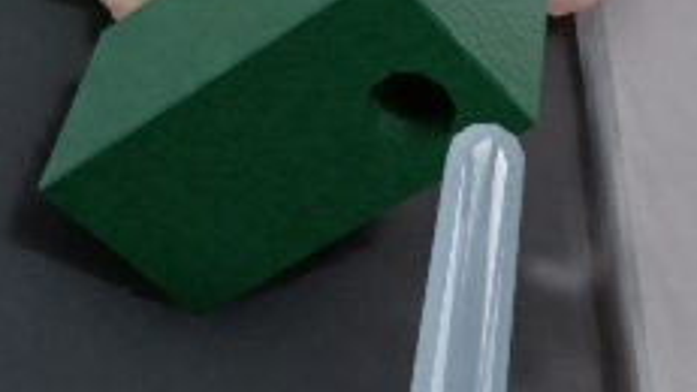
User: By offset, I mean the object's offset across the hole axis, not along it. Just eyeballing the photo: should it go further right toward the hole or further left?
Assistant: It should go further left.

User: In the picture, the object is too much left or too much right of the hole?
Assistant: Too much right

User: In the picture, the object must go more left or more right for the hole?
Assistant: More left

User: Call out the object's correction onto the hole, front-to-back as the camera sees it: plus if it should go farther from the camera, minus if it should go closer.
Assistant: -1.4 mm

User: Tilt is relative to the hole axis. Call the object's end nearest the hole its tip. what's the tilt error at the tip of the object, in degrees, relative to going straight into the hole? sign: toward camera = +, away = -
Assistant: -9°
